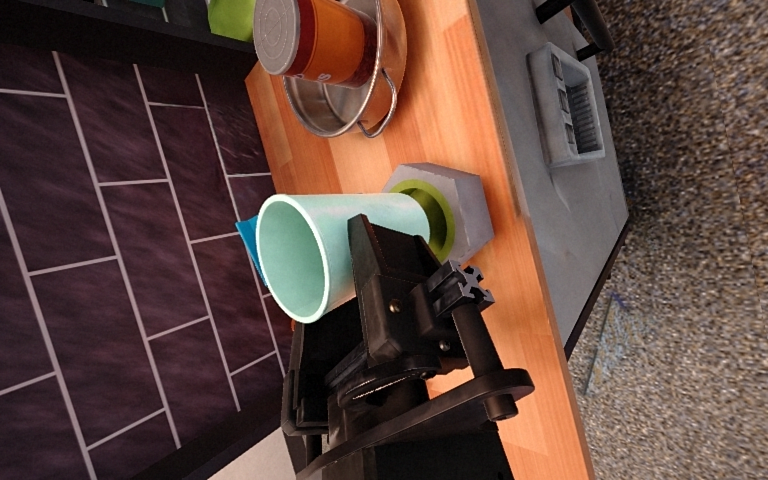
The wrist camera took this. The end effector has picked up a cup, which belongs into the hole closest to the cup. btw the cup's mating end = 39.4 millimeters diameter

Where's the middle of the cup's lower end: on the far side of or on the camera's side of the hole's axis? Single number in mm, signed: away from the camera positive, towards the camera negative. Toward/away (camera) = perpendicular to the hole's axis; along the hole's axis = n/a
-2
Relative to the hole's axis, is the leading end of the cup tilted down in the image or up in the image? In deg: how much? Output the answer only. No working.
down, 1 deg
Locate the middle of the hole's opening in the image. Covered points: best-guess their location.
[414, 225]
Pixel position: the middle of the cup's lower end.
[401, 228]
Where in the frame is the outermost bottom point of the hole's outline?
[424, 261]
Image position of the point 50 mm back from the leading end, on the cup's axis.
[323, 250]
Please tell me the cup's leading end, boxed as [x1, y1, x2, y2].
[375, 193, 431, 262]
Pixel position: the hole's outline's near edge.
[445, 216]
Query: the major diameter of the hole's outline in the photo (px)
75 px
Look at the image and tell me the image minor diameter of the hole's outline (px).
59 px
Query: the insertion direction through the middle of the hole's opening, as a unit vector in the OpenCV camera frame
[0.67, -0.22, 0.71]
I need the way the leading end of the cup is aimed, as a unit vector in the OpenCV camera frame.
[0.67, -0.20, 0.72]
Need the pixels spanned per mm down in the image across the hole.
1.8
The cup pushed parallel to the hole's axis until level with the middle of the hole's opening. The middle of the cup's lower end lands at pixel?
[417, 223]
